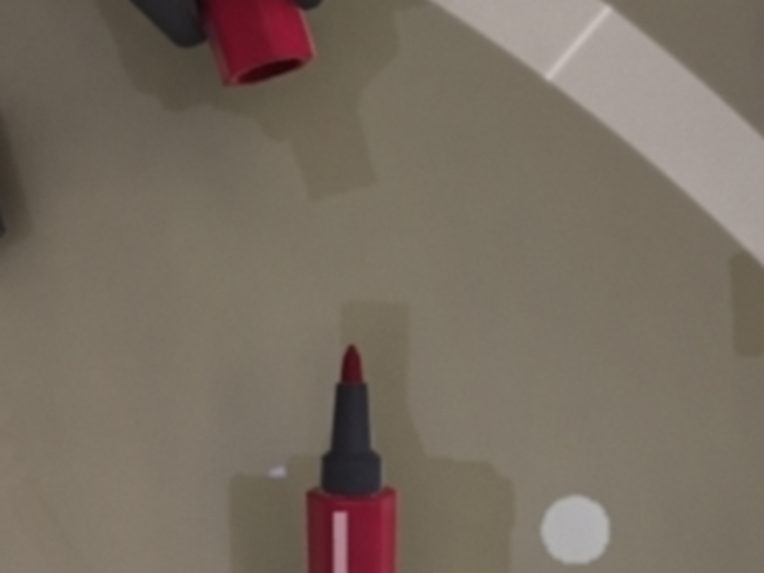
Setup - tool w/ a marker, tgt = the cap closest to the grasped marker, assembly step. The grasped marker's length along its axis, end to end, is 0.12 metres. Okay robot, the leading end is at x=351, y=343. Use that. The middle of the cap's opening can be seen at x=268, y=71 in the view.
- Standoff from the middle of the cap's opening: 35.3 mm
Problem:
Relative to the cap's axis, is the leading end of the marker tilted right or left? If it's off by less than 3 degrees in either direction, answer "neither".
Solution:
Right
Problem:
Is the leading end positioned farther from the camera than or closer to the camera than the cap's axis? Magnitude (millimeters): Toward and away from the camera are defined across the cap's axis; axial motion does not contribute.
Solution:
Closer, 7.0 mm
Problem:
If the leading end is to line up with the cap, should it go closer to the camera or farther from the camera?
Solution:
Farther
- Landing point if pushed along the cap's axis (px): x=262, y=58
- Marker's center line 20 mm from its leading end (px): x=351, y=509
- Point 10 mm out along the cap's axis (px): x=292, y=144
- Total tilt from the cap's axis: 16.7 degrees
